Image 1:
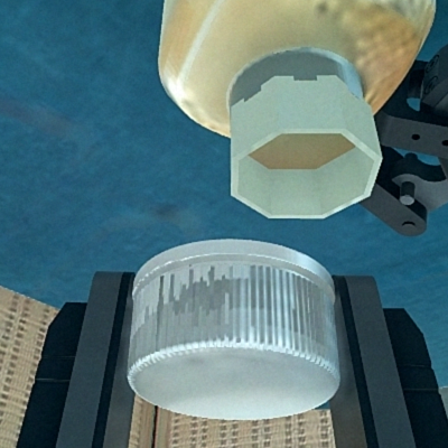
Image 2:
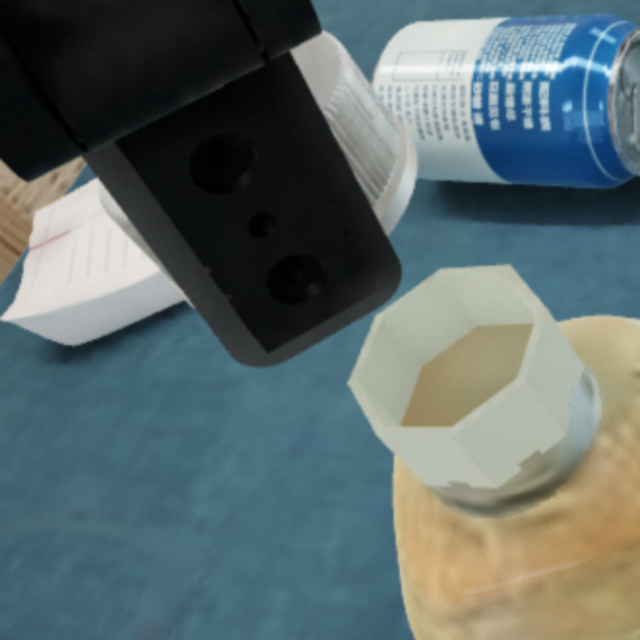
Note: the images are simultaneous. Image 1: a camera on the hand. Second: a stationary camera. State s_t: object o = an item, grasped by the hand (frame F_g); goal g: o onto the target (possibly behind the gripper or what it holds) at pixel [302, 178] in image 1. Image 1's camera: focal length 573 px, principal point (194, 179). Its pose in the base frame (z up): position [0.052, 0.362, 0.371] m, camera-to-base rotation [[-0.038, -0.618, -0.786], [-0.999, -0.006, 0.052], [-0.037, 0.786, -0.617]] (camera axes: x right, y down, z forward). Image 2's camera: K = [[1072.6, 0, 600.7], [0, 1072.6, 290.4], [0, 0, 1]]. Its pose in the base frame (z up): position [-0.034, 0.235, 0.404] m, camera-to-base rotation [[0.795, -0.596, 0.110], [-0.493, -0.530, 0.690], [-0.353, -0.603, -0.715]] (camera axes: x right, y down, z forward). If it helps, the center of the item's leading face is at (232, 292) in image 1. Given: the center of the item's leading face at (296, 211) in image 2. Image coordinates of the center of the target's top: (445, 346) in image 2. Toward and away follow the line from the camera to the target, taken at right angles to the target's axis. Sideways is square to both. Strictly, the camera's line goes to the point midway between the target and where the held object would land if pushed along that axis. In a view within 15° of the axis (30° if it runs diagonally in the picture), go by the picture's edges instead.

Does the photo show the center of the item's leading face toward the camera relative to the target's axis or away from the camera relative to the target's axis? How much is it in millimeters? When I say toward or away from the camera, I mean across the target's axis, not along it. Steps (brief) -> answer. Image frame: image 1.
Image 1: leading end at (232, 292), target at (302, 178)
Image 2: leading end at (296, 211), target at (445, 346)
Let g be the gap along the axis, d the offset away from image 1's camera, and s the offset to the right in image 1
s ≈ -14.5 mm
In image 1 it looks 19.8 mm out along the axis: 0.79 g + 0.61 d + 0.05 s = 19.8
In image 2 it looks -4.1 mm across the axis (right is positive): -1.0 d + 0.04 s = -4.1
Solving: g = 23.3 mm, d = 3.5 mm
Answer: Away, 3.5 mm
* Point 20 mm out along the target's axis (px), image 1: (311, 265)
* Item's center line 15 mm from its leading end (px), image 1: (232, 372)
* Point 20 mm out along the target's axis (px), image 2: (374, 258)
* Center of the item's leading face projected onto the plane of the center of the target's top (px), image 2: (382, 312)
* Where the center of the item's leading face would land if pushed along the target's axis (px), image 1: (232, 192)
